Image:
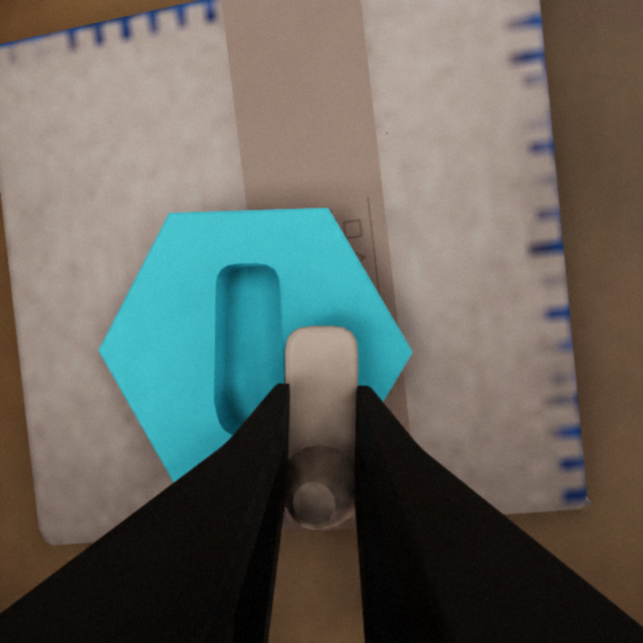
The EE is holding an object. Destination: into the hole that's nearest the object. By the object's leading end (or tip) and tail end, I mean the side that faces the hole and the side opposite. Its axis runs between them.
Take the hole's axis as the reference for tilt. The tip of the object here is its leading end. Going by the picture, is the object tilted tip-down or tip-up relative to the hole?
tip-down

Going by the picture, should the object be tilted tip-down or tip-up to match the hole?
tip-up

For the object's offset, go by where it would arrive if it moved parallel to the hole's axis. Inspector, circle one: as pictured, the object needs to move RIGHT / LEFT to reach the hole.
Left

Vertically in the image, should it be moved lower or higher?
Higher

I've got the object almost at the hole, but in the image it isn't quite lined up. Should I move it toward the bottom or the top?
top
